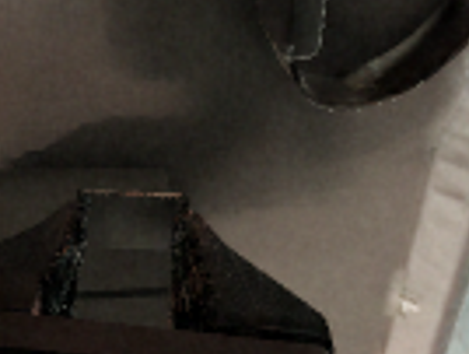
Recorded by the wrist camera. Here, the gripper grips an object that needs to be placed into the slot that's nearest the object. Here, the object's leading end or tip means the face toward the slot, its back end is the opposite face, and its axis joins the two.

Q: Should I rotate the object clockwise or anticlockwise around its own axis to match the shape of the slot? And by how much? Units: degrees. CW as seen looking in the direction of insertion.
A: anticlockwise, 5.2 deg

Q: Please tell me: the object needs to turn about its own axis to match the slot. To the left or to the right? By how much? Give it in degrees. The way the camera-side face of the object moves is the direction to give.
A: right, 5.2 deg

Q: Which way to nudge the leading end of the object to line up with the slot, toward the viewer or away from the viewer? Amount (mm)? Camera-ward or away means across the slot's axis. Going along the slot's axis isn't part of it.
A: away, 0.4 mm

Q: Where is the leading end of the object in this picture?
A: (128, 248)

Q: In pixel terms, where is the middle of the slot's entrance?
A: (124, 293)

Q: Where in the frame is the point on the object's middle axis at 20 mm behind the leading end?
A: (135, 192)

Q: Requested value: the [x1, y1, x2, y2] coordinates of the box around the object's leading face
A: [76, 244, 180, 251]

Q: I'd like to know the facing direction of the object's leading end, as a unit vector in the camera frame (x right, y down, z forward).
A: [-0.11, 0.78, 0.62]

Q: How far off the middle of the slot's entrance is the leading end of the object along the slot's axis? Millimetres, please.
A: 18.8 mm

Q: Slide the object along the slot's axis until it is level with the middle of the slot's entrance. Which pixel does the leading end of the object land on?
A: (122, 294)

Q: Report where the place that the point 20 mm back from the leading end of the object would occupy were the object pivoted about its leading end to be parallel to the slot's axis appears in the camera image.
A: (135, 192)
